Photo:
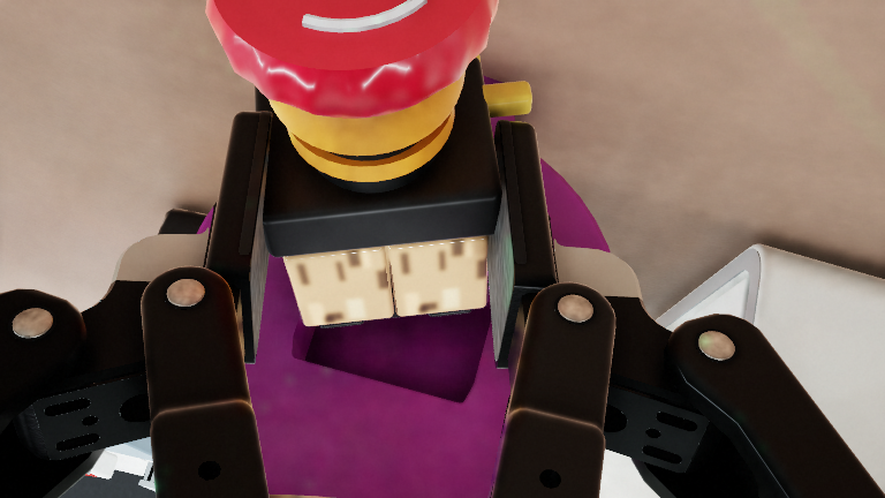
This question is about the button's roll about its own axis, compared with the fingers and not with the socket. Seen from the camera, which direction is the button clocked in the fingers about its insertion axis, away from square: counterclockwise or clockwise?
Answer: counterclockwise
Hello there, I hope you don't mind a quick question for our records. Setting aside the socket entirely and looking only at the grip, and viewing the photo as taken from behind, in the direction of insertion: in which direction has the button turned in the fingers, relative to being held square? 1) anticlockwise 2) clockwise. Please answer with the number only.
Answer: 1
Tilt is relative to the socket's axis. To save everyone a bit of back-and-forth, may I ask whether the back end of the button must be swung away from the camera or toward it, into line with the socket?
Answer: Toward
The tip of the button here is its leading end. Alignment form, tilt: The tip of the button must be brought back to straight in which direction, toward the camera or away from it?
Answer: The tip must be brought back 10.3° away from the camera.
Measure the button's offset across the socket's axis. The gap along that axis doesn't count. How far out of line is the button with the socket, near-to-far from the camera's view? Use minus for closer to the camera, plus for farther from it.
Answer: +6.9 mm
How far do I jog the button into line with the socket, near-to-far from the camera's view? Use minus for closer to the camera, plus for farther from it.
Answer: -6.9 mm
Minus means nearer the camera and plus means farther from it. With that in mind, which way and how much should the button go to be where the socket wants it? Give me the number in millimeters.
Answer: -6.9 mm
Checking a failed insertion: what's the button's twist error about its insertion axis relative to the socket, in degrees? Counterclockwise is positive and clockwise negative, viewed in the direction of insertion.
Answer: 21.8°
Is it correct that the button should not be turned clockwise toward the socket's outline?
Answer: No
